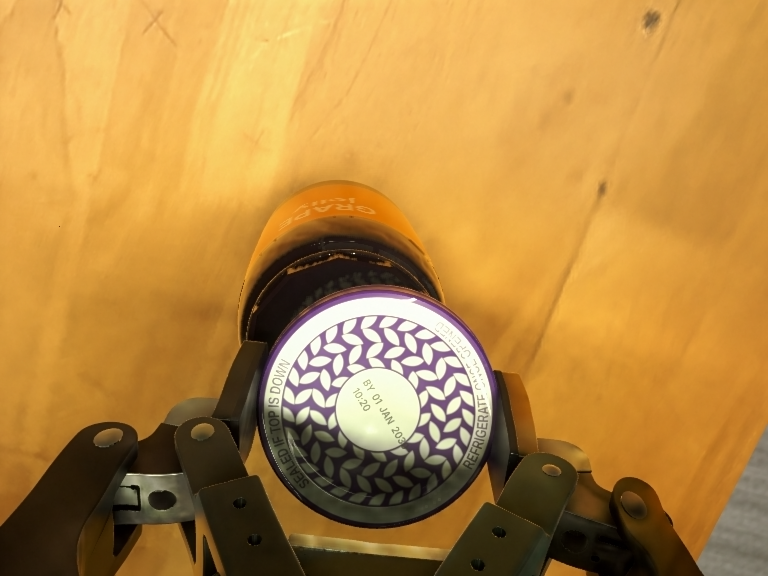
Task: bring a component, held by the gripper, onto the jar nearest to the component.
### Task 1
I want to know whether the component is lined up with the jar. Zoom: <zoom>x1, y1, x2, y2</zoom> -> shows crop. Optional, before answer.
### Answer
<zoom>170, 186, 560, 576</zoom>
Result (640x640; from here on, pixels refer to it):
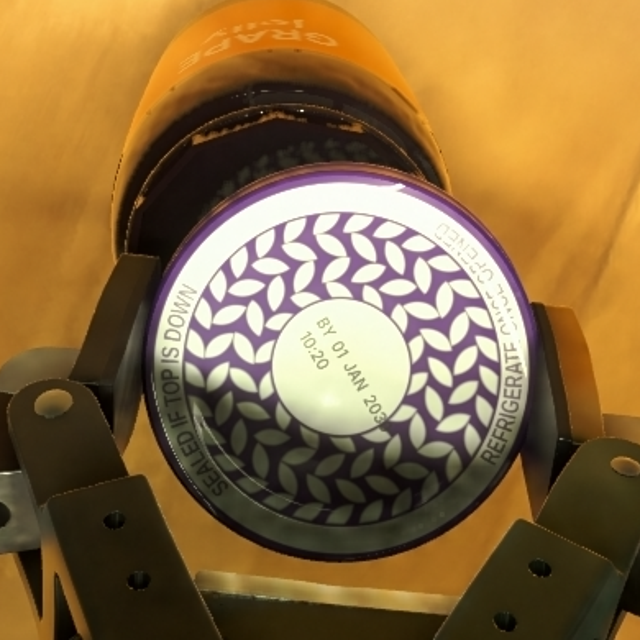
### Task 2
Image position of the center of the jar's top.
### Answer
[288, 276]
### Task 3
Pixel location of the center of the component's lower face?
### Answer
[340, 355]
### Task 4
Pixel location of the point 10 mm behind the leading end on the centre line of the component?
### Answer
[341, 369]
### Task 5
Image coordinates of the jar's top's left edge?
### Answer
[124, 298]
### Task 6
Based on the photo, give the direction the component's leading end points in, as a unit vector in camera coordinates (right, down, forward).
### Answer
[-0.01, -0.07, 1.00]
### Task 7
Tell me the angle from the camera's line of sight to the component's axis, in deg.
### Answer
14°
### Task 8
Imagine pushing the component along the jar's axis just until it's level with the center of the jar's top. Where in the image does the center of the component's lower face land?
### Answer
[334, 317]
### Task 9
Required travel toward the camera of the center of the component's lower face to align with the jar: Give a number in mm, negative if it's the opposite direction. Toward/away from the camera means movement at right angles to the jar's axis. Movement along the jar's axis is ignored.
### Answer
9.2
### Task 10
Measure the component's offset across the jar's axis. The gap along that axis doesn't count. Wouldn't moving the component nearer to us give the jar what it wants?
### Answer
Yes
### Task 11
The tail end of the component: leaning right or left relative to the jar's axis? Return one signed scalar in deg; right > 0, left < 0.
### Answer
-3
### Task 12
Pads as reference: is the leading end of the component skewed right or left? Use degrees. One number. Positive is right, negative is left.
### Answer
0
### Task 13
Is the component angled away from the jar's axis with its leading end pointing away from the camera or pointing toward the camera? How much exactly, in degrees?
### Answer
away, 13°
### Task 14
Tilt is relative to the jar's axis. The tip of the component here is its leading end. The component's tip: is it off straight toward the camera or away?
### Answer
Away, by 13°.
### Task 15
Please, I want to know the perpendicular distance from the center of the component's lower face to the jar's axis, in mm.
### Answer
11.9 mm
